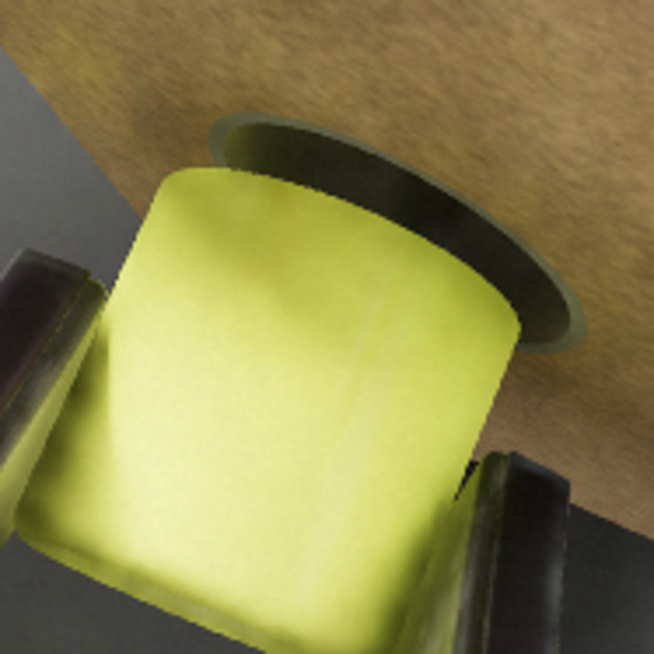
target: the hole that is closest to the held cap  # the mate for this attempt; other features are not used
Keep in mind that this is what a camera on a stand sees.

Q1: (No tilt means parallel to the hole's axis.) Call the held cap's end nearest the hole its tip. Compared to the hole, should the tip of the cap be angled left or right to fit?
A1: Right.
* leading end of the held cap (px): x=338, y=263
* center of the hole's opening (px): x=392, y=240
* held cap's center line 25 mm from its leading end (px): x=214, y=555
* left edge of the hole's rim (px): x=222, y=143
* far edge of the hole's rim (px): x=364, y=285
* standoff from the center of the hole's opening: 4.4 mm
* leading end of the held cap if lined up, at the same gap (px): x=367, y=285
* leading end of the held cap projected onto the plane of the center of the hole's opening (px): x=364, y=217
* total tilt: 7°
